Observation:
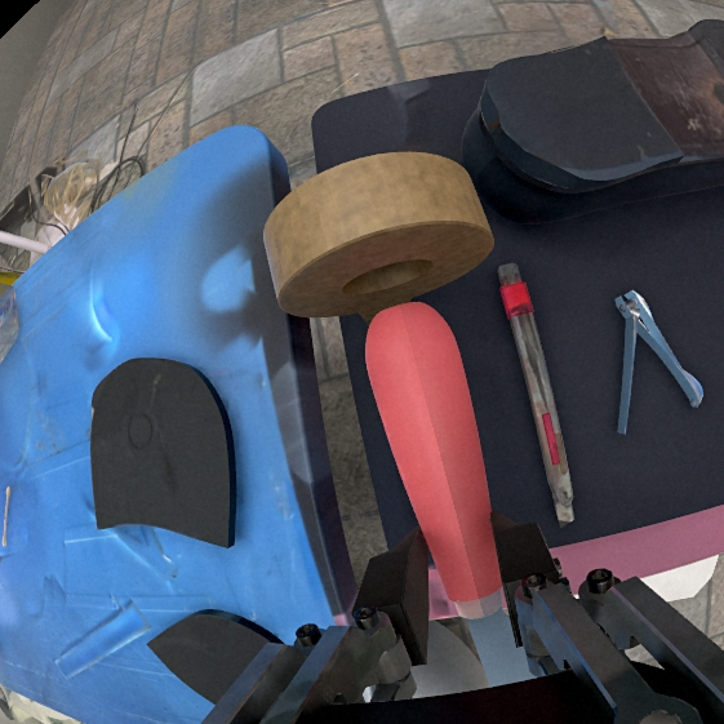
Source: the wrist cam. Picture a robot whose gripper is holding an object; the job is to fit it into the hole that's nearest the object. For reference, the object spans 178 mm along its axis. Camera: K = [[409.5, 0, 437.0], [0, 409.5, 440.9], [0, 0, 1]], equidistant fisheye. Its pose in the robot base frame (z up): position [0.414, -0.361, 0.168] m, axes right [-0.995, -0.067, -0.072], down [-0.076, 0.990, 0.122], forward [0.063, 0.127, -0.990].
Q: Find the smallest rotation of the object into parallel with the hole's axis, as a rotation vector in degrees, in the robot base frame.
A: [-2, -1, 1]
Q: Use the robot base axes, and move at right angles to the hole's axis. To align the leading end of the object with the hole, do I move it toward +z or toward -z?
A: +z
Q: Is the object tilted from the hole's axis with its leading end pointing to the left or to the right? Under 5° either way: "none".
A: none
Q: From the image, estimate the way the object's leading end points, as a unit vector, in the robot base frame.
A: [0.35, -0.94, -0.04]
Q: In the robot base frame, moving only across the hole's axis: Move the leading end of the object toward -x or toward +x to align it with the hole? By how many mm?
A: 0 mm
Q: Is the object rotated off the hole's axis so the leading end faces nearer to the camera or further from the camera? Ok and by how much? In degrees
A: further, 2.1°
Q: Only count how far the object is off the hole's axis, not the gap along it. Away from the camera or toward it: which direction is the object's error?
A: Away from the camera.
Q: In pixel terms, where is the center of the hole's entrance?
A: (388, 277)
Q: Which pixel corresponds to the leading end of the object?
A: (398, 308)
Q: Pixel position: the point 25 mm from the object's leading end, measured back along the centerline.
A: (418, 378)
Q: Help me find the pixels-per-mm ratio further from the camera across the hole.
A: 0.9
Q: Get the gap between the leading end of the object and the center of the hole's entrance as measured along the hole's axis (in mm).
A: 10 mm
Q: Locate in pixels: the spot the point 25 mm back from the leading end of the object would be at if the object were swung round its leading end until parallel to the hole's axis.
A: (419, 378)
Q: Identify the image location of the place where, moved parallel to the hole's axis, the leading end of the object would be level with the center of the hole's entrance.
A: (390, 281)
